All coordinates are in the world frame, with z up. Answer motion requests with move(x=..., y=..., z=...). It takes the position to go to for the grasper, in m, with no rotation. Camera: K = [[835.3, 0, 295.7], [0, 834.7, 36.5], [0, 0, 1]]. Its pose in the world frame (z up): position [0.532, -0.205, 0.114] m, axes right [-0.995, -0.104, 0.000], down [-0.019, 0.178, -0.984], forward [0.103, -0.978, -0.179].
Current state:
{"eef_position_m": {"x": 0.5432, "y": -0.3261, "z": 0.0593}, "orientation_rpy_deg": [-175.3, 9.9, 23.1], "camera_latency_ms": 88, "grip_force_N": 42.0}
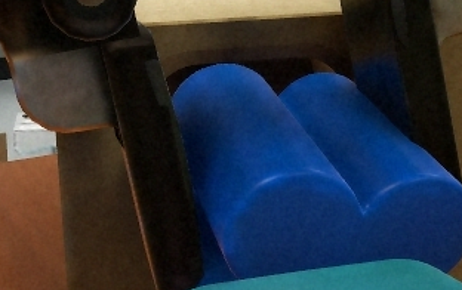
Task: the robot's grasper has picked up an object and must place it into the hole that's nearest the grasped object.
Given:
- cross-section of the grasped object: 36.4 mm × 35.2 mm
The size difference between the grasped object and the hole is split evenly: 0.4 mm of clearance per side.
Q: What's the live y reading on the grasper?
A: -0.3261 m

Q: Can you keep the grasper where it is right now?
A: move(x=0.5432, y=-0.3261, z=0.0593)

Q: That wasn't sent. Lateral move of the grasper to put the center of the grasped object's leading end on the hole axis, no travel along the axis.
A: move(x=0.5434, y=-0.3260, z=0.0576)

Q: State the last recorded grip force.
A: 42.0 N
